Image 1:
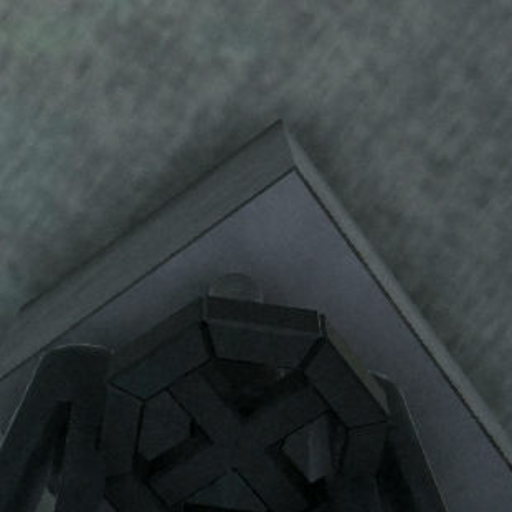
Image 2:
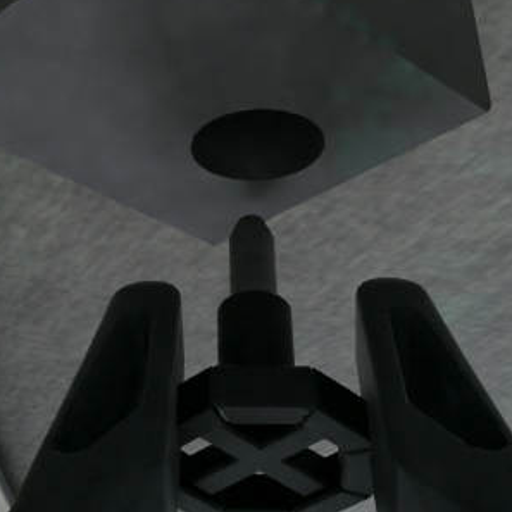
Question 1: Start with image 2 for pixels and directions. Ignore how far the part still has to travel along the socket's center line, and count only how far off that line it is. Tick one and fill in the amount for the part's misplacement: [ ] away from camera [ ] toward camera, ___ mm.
Away from camera, 9.8 mm
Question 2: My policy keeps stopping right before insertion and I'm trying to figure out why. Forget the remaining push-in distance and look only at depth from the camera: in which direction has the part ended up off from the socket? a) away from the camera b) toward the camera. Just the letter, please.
a
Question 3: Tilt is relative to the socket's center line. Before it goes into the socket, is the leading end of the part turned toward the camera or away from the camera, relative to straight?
away
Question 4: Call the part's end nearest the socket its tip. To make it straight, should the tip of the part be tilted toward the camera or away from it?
The tip should be tilted 11° toward the camera.
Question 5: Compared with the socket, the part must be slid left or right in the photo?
Right
